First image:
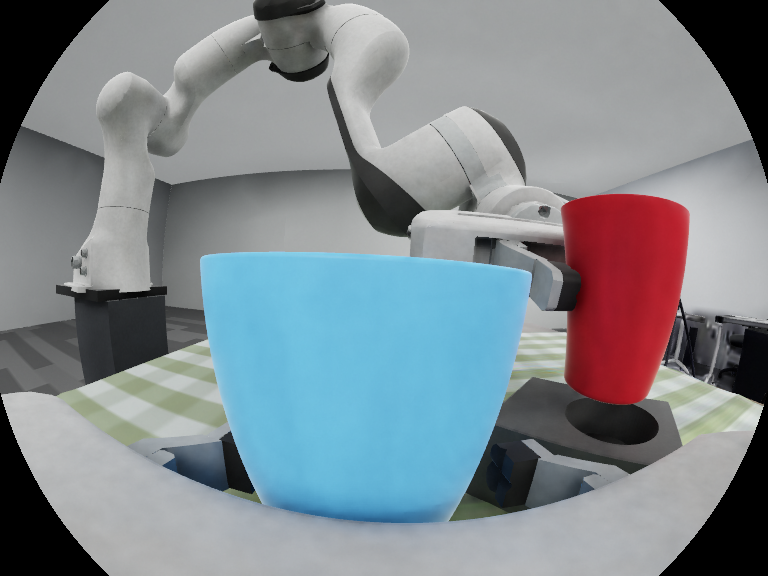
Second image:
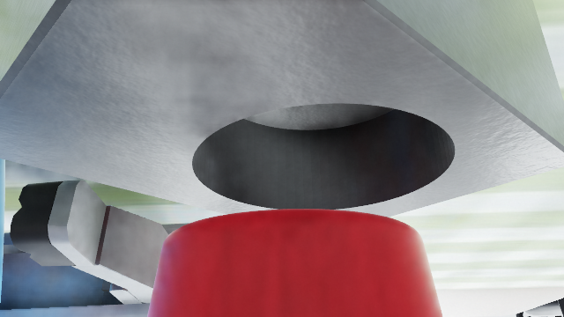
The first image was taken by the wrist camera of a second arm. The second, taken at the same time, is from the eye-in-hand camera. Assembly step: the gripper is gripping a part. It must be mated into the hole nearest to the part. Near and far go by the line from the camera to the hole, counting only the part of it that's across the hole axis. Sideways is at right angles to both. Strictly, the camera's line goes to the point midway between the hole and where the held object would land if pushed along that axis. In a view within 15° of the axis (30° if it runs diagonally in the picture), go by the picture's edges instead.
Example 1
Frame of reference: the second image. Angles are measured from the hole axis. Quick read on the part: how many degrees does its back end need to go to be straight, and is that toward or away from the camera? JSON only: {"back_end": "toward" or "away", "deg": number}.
{"back_end": "toward", "deg": 3}
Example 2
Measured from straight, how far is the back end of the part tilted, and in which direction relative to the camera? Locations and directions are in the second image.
3°, away from the camera
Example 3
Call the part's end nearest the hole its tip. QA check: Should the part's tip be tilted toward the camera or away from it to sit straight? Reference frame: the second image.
The tip should be tilted 3° away from the camera.
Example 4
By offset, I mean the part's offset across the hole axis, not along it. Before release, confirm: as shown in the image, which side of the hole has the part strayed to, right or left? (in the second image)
Left
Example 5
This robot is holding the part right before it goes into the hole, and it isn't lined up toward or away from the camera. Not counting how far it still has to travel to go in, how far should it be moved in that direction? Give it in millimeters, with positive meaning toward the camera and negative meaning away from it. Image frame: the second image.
-5.6 mm
